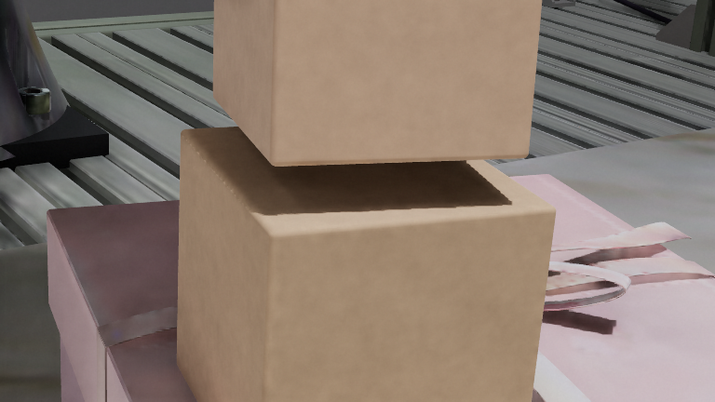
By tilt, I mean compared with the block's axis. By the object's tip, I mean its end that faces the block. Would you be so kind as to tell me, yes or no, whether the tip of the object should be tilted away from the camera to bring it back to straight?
Yes
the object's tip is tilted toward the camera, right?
yes
